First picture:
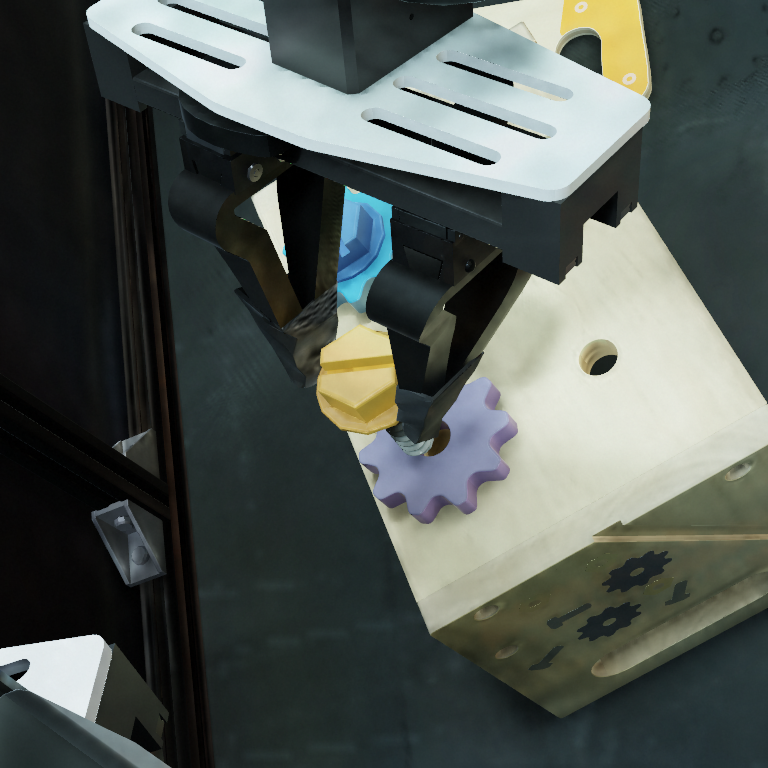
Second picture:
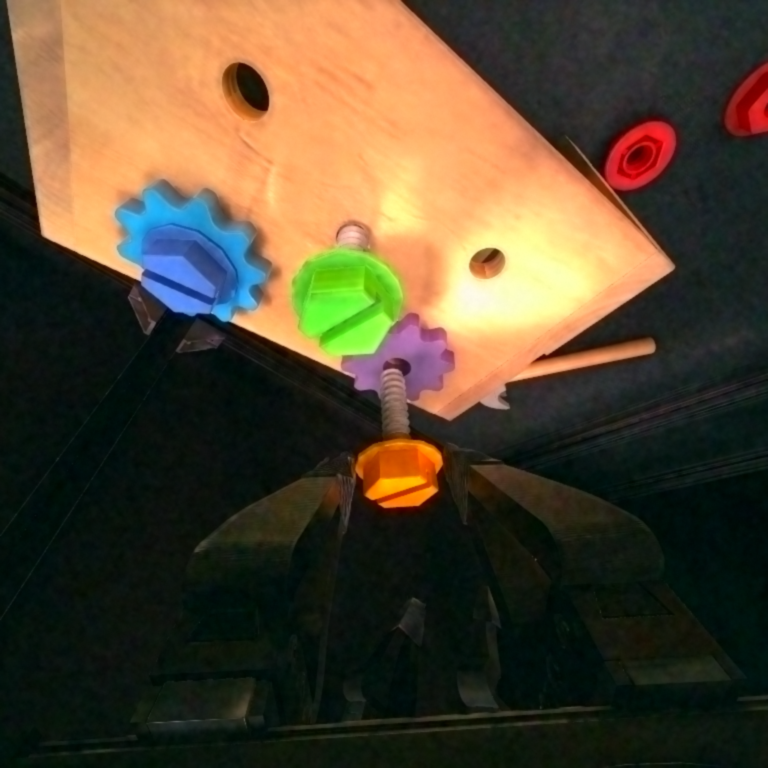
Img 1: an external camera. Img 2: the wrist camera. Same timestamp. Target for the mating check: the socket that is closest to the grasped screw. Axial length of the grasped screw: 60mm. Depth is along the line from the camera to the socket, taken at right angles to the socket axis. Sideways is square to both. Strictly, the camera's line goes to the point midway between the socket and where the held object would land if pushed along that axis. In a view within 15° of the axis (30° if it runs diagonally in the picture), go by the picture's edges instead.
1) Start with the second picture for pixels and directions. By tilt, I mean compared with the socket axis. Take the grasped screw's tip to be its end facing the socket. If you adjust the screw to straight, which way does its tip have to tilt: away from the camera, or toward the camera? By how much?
Toward the camera, 3 degrees
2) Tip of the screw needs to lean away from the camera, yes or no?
No
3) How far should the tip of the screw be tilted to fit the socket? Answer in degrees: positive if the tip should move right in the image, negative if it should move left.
+6°
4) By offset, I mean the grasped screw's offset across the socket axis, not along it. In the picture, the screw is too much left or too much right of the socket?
Too much left
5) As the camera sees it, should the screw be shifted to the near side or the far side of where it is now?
the near side
